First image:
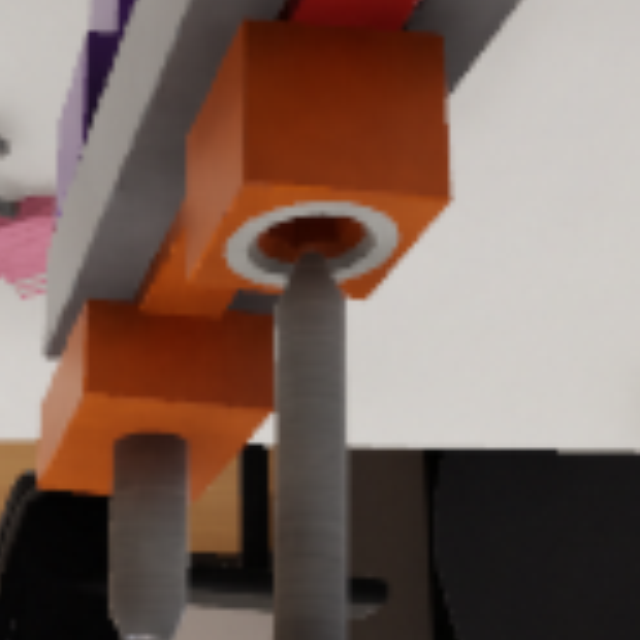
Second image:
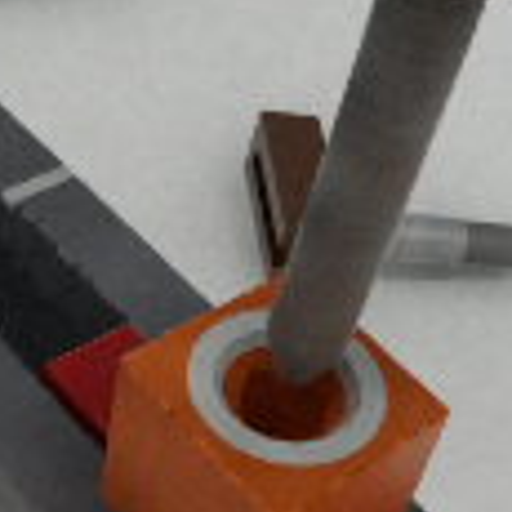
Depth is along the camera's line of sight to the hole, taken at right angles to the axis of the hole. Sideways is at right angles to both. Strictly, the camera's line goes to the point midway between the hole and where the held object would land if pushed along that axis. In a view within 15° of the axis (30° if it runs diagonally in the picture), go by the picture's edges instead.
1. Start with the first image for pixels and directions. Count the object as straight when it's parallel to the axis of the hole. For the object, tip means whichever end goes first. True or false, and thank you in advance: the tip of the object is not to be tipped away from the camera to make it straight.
False
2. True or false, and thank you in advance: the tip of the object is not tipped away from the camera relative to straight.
True
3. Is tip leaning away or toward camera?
toward
